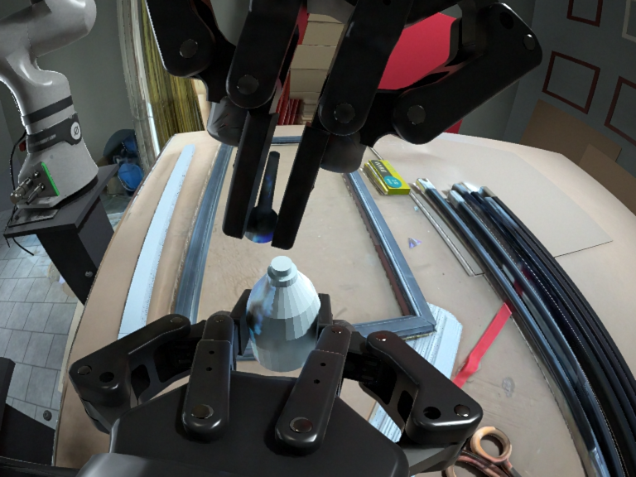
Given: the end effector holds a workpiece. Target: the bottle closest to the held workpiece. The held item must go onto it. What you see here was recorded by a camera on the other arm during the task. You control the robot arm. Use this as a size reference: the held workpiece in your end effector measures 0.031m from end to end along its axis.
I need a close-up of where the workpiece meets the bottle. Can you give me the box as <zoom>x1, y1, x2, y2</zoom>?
<zoom>110, 50, 400, 340</zoom>
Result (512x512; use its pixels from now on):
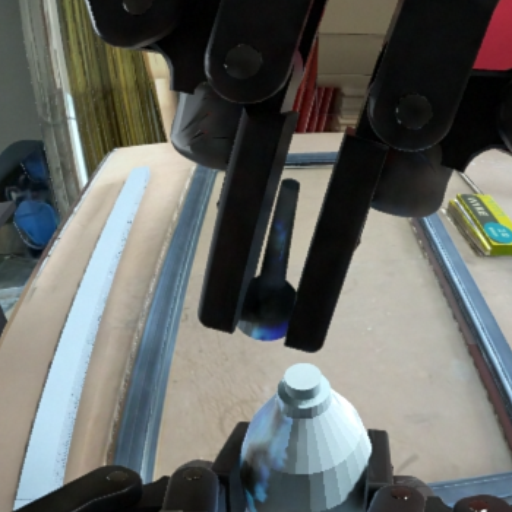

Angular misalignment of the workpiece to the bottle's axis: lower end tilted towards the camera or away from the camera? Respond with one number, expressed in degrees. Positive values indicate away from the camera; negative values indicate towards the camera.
+10

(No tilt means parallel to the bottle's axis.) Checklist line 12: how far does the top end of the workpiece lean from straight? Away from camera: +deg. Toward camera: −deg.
-10°

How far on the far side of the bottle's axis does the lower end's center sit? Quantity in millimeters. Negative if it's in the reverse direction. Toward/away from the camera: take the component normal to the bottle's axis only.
-6.9

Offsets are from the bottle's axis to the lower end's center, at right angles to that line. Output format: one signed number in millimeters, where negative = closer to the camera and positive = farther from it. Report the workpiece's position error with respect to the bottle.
-6.9

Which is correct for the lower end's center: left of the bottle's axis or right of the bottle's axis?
left

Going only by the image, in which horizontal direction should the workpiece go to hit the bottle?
Rightward

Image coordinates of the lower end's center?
[266, 314]

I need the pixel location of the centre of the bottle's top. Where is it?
[303, 376]

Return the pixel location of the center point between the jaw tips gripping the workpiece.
[265, 316]

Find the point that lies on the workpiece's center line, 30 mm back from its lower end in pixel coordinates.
[288, 188]

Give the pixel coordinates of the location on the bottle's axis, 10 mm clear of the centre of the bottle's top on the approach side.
[301, 345]

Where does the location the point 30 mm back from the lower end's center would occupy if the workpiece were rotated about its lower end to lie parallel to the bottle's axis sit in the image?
[256, 171]
